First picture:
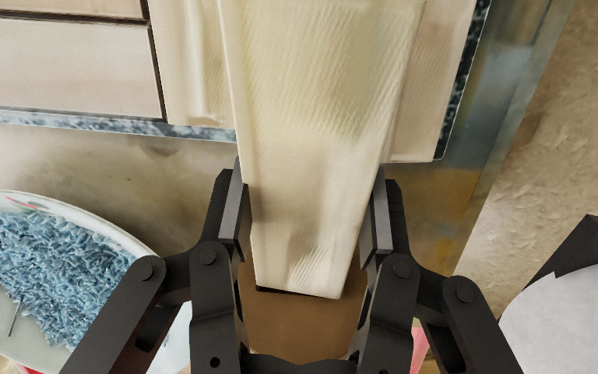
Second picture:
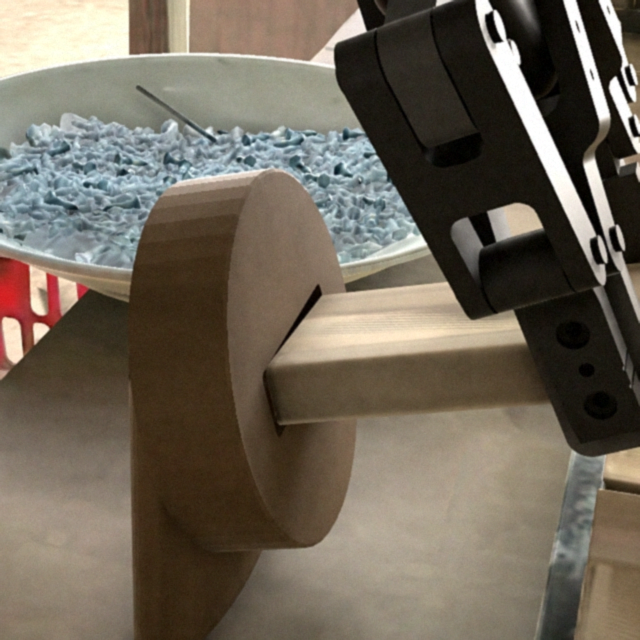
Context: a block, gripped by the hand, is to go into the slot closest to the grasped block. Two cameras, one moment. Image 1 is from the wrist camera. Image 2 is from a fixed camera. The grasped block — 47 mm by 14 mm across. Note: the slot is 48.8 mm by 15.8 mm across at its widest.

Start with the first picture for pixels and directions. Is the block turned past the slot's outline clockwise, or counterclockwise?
clockwise

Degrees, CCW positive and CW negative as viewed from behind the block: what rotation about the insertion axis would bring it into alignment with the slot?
5°

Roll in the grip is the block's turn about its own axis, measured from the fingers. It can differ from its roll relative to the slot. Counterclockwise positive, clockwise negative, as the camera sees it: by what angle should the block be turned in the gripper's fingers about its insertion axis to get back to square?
6°

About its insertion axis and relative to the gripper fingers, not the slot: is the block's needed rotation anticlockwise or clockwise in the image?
anticlockwise

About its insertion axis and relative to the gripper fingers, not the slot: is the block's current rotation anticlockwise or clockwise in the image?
clockwise
